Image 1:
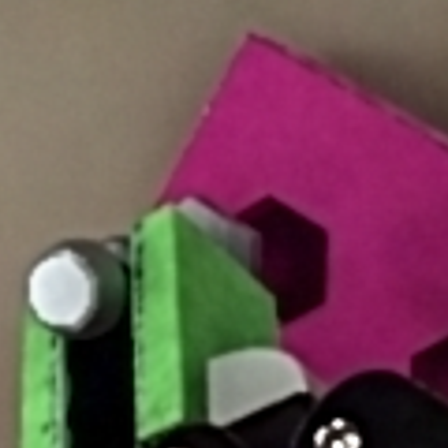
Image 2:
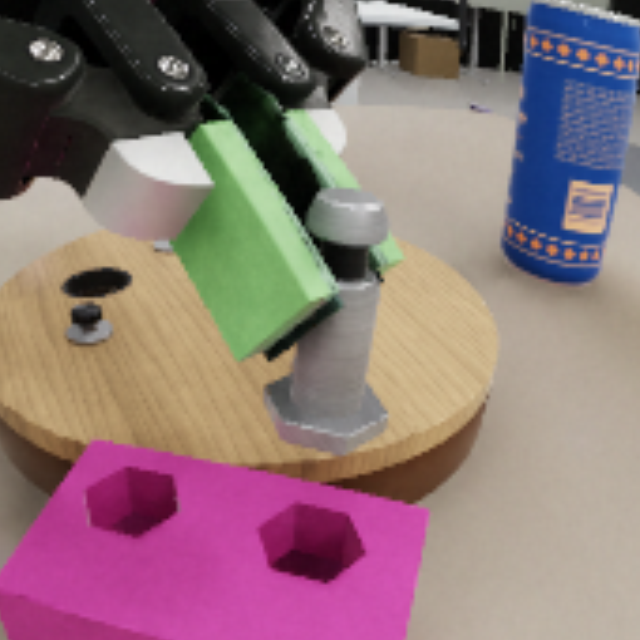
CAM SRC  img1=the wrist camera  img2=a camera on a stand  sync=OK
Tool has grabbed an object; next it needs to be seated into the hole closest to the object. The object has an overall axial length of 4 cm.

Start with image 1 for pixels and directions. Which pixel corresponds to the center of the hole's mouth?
(268, 264)
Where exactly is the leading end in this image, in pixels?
(203, 271)
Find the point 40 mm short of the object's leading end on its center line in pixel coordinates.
(60, 291)
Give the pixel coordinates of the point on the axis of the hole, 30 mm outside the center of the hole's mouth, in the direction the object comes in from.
(203, 273)
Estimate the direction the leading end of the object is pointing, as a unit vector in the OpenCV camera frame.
[0.46, -0.11, 0.88]
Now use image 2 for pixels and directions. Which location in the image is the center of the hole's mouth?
(311, 540)
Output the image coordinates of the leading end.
(323, 421)
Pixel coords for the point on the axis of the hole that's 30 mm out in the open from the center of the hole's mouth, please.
(322, 419)
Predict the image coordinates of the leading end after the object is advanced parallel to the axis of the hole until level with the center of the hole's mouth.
(311, 541)
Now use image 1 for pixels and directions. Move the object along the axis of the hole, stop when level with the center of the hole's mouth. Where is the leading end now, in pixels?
(268, 263)
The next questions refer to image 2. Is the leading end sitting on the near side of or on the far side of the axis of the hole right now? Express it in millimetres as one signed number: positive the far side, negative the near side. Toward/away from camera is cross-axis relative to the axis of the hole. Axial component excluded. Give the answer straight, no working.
-0.2
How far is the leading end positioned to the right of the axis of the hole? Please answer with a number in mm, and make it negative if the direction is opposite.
0.1
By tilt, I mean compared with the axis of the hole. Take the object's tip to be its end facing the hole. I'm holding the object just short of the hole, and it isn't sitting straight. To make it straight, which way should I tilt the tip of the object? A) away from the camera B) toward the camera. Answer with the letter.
A
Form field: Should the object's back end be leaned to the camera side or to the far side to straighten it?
The back end should be leaned 2° to the camera side.
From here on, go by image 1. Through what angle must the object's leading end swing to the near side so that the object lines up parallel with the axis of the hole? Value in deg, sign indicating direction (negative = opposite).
-4
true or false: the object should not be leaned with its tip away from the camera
false
